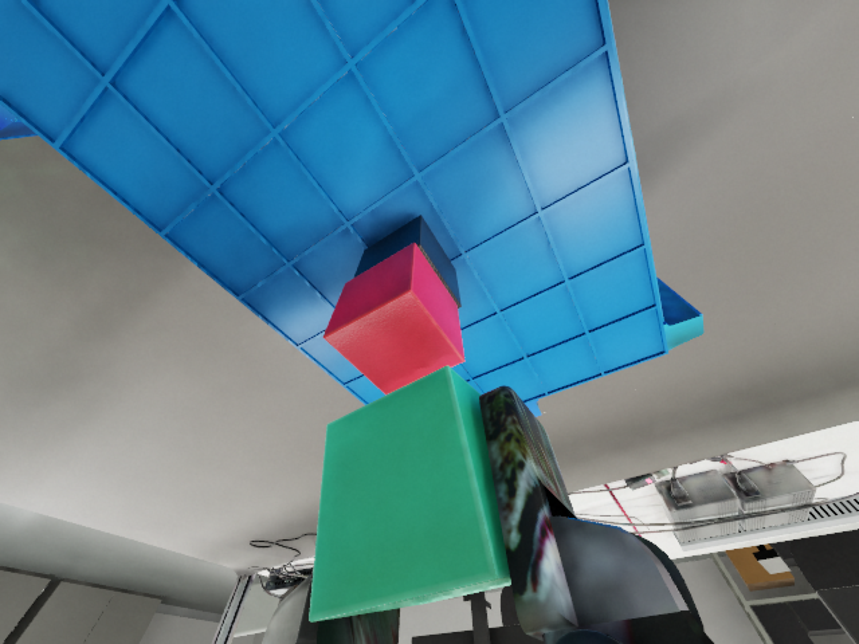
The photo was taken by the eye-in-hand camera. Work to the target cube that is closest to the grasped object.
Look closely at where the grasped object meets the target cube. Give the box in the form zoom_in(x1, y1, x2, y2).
zoom_in(240, 144, 740, 644)
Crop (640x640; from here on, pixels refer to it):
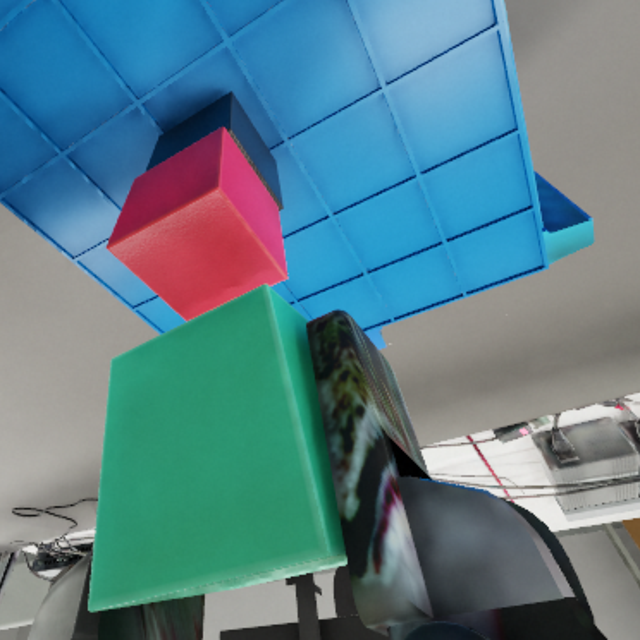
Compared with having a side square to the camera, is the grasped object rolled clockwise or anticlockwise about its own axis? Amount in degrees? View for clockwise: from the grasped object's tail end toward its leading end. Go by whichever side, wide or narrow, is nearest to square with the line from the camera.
anticlockwise, 30°
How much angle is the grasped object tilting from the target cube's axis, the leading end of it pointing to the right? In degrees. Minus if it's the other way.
-9
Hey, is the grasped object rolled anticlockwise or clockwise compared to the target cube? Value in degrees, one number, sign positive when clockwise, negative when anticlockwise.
-2
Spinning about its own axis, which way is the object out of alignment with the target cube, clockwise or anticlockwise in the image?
It's out anticlockwise.
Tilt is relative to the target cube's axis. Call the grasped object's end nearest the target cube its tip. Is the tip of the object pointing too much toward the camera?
Yes
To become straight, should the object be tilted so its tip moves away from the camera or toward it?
It should be tilted so its tip moves away from the camera.
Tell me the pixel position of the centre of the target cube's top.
[200, 264]
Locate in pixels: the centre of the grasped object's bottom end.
[235, 353]
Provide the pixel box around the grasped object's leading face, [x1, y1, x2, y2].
[109, 281, 342, 400]
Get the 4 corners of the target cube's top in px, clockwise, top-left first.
[103, 247], [218, 185], [289, 279], [186, 323]
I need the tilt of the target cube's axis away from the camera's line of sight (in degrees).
43°
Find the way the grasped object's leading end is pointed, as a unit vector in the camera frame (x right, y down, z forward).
[-0.15, -0.71, 0.69]
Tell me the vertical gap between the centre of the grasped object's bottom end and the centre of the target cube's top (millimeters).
27.8 mm
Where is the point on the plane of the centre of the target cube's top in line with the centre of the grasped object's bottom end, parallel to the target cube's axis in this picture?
[236, 262]
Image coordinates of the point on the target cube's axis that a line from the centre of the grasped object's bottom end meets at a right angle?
[189, 355]
